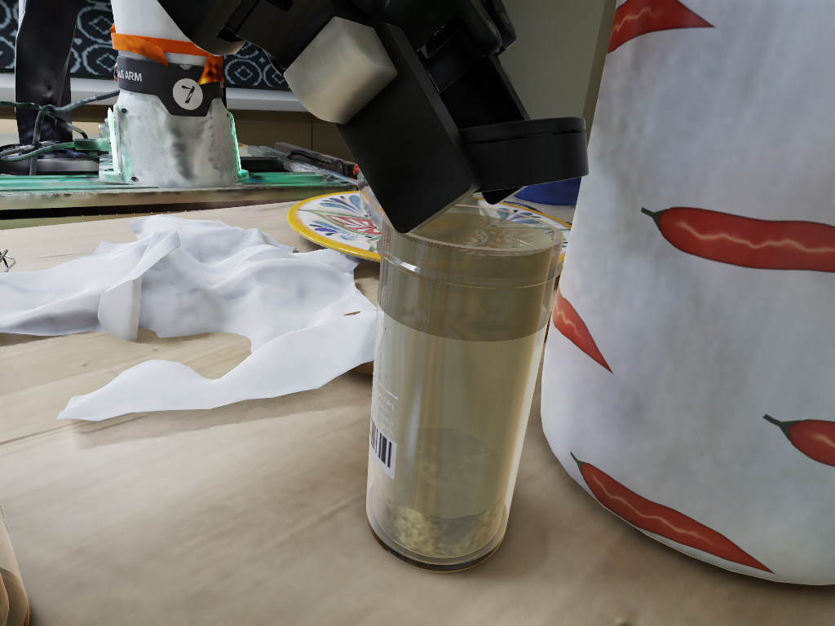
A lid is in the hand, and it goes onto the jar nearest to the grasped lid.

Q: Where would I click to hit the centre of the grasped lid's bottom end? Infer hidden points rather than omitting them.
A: (484, 187)

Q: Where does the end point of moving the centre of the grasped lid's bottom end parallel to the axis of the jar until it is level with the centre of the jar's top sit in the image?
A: (479, 221)

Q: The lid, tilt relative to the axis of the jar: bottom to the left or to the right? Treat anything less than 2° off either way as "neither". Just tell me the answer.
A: Right

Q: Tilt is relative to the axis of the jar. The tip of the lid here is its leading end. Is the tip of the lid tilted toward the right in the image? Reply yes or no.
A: yes

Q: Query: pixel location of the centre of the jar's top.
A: (472, 223)

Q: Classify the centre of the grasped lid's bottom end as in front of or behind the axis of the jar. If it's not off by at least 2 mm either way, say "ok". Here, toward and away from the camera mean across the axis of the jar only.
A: Behind

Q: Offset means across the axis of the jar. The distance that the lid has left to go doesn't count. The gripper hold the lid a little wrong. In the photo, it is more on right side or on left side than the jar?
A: Right side

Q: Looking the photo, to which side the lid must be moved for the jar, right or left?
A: Left

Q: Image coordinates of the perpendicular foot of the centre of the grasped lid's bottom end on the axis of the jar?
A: (476, 189)

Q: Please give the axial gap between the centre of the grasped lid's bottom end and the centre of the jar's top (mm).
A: 8.6

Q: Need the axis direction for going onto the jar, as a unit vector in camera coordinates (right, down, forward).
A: [-0.08, 0.91, 0.40]

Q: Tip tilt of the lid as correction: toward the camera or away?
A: As correction, the tip should be tilted 8° away from the camera.

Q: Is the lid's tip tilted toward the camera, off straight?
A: Yes.
